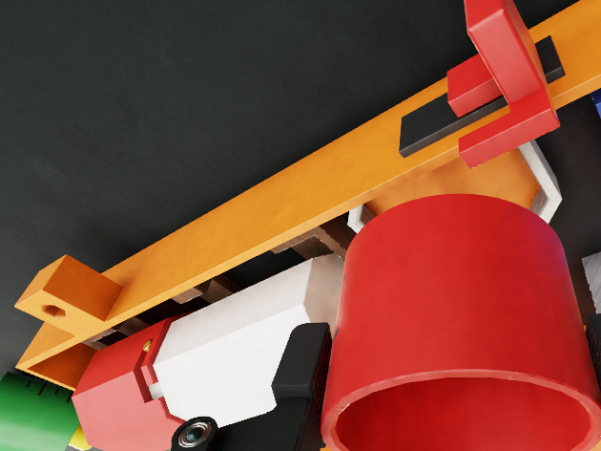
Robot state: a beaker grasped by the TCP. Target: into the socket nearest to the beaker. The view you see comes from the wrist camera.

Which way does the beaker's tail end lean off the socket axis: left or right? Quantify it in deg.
1° right
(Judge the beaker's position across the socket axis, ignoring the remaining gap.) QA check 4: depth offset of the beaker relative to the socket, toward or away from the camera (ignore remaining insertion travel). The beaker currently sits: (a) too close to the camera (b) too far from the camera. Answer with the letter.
a
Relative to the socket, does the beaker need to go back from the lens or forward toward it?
Back from the lens, 13 mm.
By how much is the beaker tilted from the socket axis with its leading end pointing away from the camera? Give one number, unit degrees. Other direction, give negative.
0
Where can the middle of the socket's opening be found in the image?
[451, 212]
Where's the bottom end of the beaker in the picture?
[453, 273]
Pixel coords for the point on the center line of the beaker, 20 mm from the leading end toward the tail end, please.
[457, 341]
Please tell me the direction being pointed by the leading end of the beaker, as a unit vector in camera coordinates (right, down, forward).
[0.00, -0.73, 0.69]
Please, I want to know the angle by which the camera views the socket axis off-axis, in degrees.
44
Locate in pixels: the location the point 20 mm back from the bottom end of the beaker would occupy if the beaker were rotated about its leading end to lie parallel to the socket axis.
[456, 341]
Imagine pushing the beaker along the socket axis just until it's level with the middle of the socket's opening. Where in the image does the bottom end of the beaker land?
[450, 181]
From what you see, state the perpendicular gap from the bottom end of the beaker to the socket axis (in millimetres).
13
